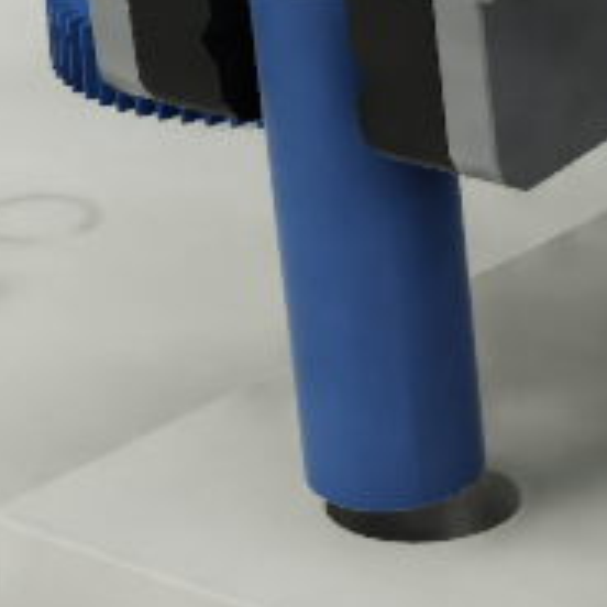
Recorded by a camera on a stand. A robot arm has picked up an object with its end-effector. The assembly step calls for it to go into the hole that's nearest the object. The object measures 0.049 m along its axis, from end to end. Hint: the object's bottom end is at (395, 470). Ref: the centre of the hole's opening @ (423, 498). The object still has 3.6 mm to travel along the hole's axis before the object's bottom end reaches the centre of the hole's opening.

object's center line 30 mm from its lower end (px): (362, 159)
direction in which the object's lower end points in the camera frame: [0.11, 0.88, 0.46]
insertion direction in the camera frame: [0.06, 0.92, 0.40]
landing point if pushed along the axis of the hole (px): (397, 507)
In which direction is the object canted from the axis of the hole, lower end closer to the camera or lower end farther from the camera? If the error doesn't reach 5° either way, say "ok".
ok
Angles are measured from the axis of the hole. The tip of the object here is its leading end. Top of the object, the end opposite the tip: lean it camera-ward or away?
Away
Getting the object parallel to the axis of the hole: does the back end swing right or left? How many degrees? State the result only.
right, 3°
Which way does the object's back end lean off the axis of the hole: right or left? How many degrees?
left, 3°
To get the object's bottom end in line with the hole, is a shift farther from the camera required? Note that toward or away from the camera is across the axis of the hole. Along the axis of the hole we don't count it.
yes
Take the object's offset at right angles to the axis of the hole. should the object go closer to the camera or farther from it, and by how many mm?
farther from the camera, 2 mm
